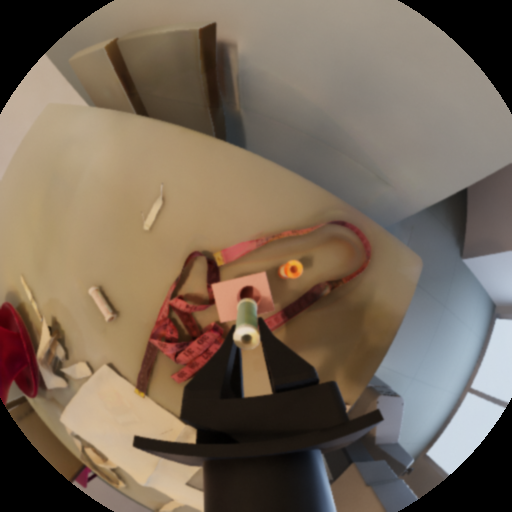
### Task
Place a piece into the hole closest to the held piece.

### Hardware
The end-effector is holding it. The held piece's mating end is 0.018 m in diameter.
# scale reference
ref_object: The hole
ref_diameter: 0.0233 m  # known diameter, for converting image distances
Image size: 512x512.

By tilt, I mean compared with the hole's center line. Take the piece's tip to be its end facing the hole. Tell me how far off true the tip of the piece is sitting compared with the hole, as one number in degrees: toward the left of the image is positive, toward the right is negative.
2.4°
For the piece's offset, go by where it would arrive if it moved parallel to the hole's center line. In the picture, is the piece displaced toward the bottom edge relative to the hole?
Yes
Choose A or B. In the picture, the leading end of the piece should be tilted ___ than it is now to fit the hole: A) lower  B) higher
A
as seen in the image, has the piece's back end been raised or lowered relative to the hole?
it's been lowered.
